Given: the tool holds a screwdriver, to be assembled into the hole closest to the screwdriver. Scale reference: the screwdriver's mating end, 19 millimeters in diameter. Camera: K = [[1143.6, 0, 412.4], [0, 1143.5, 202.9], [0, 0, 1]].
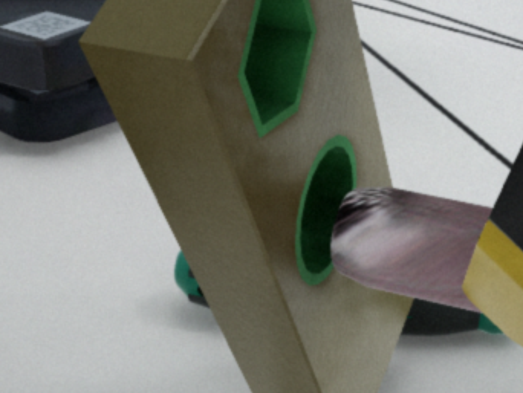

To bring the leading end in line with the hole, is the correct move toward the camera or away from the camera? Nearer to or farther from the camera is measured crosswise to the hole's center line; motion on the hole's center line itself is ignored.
toward
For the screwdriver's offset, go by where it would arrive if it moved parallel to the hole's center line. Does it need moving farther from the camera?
No.
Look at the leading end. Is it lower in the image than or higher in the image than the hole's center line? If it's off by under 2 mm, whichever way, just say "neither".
lower
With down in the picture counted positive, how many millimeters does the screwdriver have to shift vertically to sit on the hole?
-2.8 mm
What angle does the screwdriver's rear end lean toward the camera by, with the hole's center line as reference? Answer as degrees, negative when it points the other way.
-2
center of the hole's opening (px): (327, 210)
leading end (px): (340, 228)
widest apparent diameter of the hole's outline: 130 px
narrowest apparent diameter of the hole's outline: 46 px
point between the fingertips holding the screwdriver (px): (502, 286)
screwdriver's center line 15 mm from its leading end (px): (415, 244)
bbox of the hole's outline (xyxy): [300, 146, 352, 274]
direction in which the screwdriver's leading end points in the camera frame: [-0.95, -0.19, 0.25]
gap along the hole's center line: 1.5 mm
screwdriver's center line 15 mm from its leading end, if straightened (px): (415, 244)
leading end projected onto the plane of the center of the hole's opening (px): (332, 227)
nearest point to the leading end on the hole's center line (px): (335, 212)
